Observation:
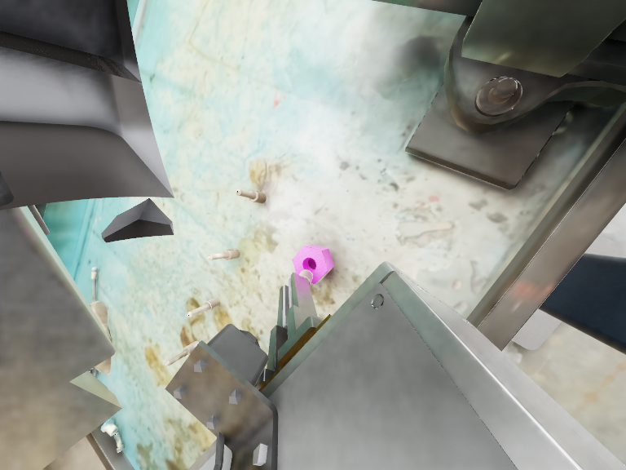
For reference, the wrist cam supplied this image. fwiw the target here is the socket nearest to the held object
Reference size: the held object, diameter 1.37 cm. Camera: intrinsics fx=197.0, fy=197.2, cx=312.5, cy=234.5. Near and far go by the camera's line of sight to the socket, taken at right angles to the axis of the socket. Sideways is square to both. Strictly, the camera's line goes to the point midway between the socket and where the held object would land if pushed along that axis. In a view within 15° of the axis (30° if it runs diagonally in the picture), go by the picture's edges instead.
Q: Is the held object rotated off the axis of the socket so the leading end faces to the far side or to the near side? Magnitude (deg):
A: Can't tell exactly from this view: probably between 21° to the near side and 23° to the far side. A closer look or another angle would help.
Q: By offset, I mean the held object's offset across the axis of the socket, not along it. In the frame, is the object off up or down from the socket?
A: down
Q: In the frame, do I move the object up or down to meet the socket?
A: up
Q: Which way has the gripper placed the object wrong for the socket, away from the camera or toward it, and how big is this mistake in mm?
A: Away from the camera, 5.9 mm.
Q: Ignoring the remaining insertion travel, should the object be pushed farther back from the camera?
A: No.
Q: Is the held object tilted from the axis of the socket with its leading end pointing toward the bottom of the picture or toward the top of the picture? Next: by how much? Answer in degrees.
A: Hard to tell from this view: probably between 39° up and 3° down. A closer look or another angle would help.
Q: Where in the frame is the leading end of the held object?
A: (306, 275)
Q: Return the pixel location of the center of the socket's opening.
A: (309, 264)
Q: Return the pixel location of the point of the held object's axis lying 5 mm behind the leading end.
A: (305, 278)
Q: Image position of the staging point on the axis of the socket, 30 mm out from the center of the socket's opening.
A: (296, 270)
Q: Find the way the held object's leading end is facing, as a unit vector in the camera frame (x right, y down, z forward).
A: [0.14, -0.19, 0.97]
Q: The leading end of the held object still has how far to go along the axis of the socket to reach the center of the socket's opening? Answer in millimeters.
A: Hard to tell at this size: roughly 0 to 19 mm. A closer look would help.
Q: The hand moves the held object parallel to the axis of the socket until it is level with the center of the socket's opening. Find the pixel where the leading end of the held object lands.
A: (308, 274)
